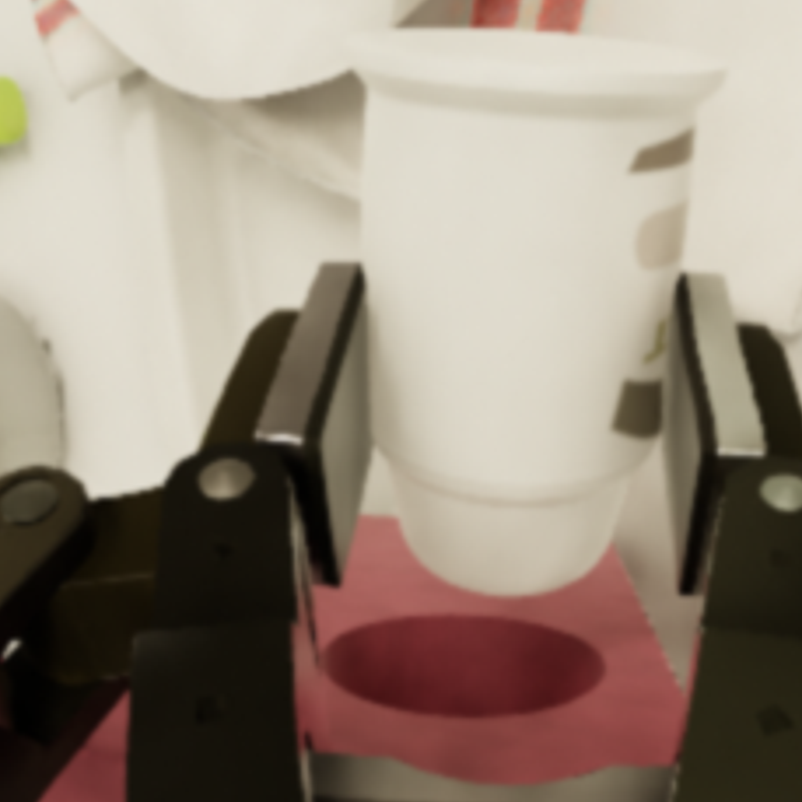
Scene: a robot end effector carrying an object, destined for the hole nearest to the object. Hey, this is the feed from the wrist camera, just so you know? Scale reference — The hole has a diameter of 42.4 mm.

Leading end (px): (504, 556)
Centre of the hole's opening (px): (463, 659)
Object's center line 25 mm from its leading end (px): (513, 397)
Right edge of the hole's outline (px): (604, 662)
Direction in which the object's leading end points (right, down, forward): [-0.08, 0.95, 0.31]
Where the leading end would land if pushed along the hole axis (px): (501, 670)
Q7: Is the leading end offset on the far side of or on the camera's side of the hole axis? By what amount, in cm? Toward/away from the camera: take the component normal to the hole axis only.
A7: 0.39 cm to the camera's side
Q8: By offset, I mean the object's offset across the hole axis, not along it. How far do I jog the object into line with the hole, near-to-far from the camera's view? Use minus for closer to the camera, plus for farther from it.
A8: +3.9 mm
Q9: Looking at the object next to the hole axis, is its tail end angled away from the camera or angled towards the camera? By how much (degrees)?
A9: 18° towards
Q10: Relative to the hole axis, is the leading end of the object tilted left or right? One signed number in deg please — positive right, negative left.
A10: 0
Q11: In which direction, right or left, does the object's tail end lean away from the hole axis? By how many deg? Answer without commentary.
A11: 0°
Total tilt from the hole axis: 18°
